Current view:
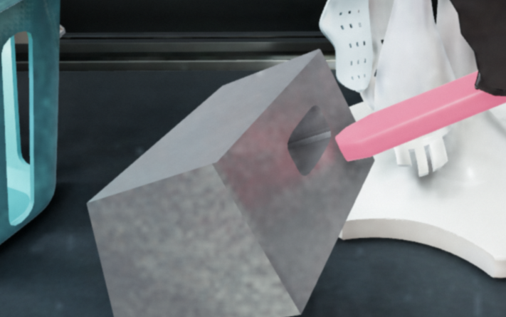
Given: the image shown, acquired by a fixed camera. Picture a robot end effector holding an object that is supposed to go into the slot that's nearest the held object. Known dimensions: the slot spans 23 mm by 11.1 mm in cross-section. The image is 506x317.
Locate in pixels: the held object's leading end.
(341, 145)

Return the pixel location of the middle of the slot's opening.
(310, 139)

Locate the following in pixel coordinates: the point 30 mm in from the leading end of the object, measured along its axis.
(446, 106)

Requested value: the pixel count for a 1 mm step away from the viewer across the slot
2.0

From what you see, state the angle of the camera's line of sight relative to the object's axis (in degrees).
64.8 degrees

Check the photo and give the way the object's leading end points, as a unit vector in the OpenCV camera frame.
[-0.86, 0.34, 0.39]

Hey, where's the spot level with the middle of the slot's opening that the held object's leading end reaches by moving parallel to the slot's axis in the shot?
(332, 147)

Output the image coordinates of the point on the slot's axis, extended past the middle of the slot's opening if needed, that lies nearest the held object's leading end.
(319, 136)

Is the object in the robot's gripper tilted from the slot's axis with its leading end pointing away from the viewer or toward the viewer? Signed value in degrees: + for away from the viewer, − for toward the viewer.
-1.5

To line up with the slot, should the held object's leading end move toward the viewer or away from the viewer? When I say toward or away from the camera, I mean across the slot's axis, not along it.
Toward

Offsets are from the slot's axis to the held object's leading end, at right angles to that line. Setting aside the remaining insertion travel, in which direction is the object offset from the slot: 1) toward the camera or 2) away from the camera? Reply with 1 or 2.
2

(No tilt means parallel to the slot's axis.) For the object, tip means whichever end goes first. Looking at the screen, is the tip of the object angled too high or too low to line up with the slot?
Too low

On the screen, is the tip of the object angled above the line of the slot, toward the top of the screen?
No

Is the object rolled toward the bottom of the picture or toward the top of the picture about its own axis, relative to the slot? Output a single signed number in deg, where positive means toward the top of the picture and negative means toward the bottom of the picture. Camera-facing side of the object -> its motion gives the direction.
0.3

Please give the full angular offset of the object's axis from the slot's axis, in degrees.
3.5 degrees
